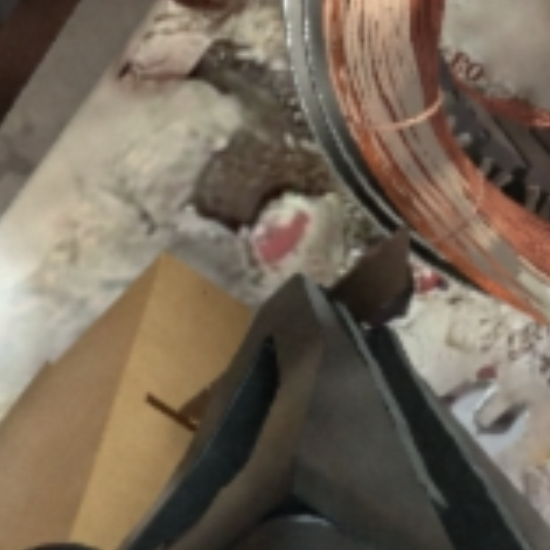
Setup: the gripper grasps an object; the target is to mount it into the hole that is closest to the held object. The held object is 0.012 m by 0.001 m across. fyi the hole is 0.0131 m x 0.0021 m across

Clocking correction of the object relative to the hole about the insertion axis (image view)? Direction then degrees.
CW 11 deg
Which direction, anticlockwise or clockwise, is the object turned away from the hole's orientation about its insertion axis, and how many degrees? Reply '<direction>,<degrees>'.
anticlockwise,11
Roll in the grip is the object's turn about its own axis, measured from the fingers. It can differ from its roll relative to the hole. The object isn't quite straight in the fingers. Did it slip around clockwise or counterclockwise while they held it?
It slipped around counterclockwise, 10 degrees.
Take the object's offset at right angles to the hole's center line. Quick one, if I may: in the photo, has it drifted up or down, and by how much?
Down, 5 mm
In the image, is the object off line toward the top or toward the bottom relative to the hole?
Toward the bottom
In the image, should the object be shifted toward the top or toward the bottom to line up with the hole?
Toward the top
